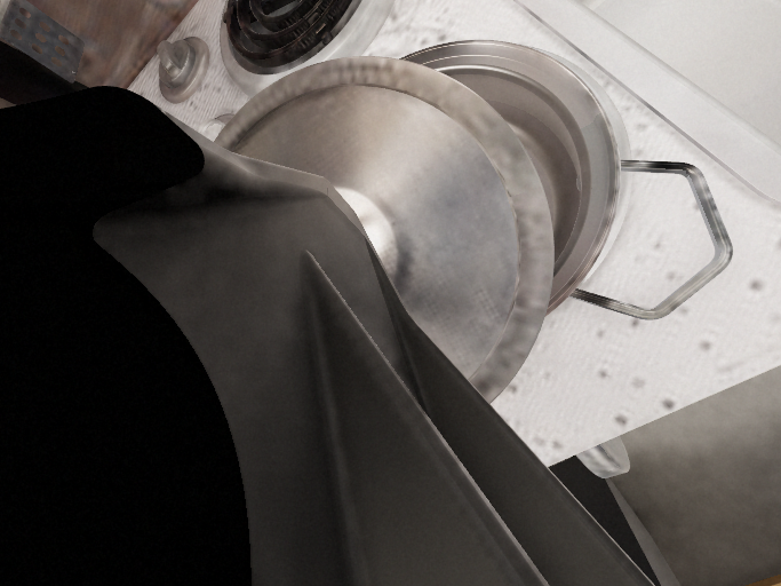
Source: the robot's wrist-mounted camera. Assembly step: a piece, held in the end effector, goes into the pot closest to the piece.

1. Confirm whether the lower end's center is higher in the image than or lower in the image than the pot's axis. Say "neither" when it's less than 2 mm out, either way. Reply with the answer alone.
Lower
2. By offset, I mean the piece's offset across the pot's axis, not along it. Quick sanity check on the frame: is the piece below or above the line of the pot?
Below
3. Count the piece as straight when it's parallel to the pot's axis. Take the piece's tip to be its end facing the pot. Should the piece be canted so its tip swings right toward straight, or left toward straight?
Right
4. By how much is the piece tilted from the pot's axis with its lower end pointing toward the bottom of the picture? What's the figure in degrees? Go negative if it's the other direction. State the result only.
-13
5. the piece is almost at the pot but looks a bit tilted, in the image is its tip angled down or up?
its tip is angled up.
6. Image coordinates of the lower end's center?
(335, 259)
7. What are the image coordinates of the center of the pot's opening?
(421, 189)
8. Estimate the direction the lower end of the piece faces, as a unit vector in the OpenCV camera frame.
[0.31, -0.05, 0.95]
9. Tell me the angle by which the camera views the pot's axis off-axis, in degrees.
27
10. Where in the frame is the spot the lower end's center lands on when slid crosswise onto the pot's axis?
(388, 144)
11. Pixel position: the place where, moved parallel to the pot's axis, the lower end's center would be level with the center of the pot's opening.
(380, 276)
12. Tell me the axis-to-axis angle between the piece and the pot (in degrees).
15
